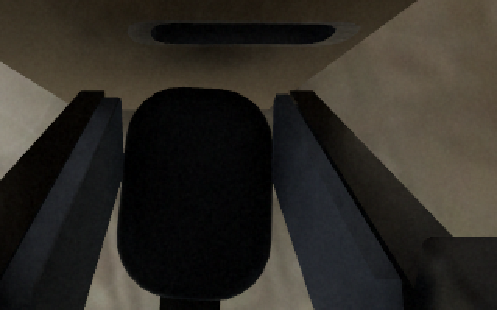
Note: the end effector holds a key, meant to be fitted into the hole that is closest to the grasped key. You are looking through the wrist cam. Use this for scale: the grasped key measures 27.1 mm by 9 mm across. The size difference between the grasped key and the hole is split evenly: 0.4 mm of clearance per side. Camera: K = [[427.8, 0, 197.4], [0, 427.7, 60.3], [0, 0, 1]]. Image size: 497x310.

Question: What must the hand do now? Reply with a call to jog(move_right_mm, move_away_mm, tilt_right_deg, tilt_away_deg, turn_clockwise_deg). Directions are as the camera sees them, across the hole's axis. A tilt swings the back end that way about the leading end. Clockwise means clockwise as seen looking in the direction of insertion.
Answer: jog(6.9, -17.6, 4, -1, 3)
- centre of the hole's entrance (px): (242, 34)
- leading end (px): (202, 89)
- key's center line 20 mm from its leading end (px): (195, 198)
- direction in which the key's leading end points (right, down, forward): [0.06, -0.97, 0.24]
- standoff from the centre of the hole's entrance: 4.9 mm
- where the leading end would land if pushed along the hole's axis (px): (202, 64)
